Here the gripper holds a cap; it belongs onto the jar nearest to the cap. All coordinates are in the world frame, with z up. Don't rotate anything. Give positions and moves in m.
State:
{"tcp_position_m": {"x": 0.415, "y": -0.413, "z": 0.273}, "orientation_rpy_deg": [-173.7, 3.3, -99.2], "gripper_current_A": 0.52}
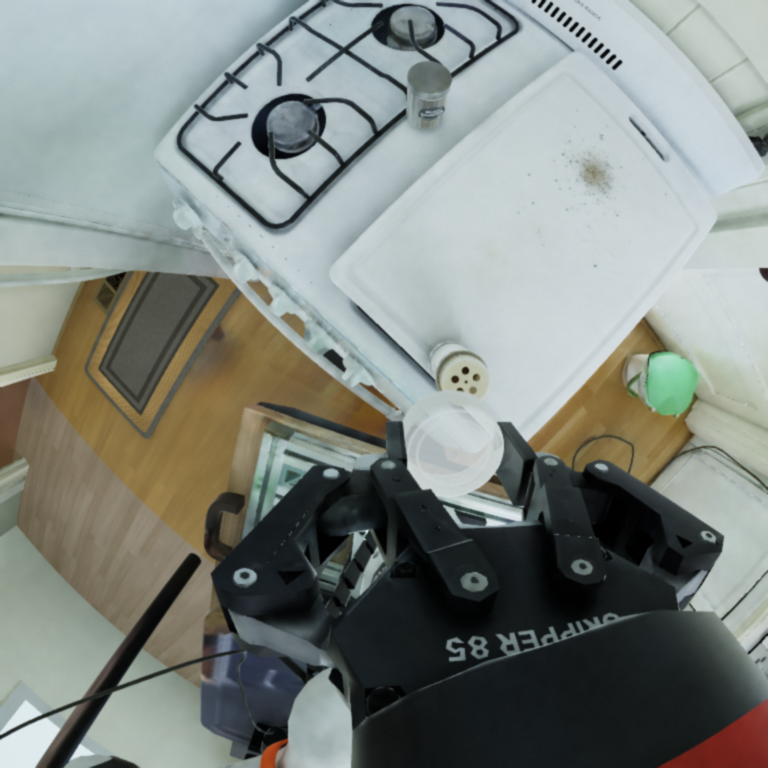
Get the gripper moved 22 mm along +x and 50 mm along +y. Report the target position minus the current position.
{"x": 0.022, "y": 0.050, "z": 0.000}
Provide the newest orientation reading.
[-173.7, 3.3, -99.2]
